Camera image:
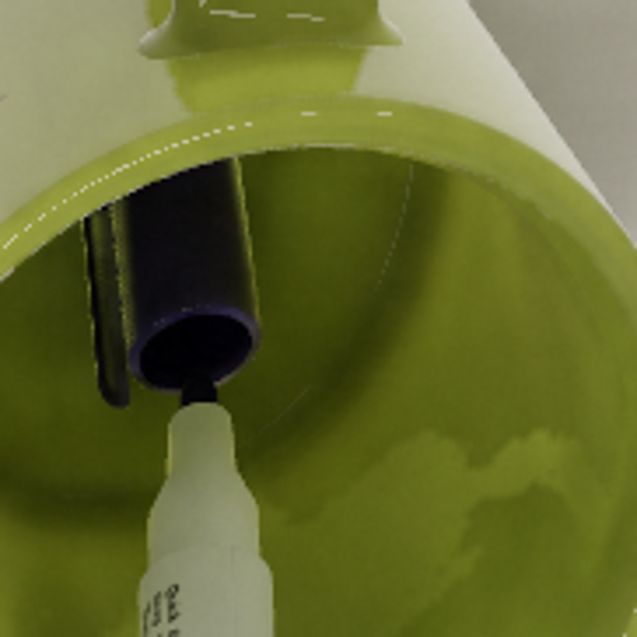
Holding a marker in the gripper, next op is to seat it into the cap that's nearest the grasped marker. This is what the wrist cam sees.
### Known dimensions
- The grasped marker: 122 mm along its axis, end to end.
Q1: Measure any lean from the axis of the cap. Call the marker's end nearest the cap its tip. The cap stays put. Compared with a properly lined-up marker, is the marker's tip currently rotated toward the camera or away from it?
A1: The tip is rotated 9° away from the camera.

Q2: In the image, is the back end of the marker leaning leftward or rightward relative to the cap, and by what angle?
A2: Leftward, 5°

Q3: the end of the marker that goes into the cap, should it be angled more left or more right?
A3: left

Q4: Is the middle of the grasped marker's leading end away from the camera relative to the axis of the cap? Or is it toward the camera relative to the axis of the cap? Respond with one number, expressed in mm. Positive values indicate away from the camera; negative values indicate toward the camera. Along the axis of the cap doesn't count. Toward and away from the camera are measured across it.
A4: -0.2
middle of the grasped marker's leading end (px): (198, 369)
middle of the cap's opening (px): (195, 353)
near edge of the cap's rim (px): (190, 316)
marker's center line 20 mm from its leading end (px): (202, 521)
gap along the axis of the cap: 2.1 mm
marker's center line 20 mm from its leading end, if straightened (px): (218, 534)
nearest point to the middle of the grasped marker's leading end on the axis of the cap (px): (197, 370)
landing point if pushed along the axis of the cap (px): (195, 351)
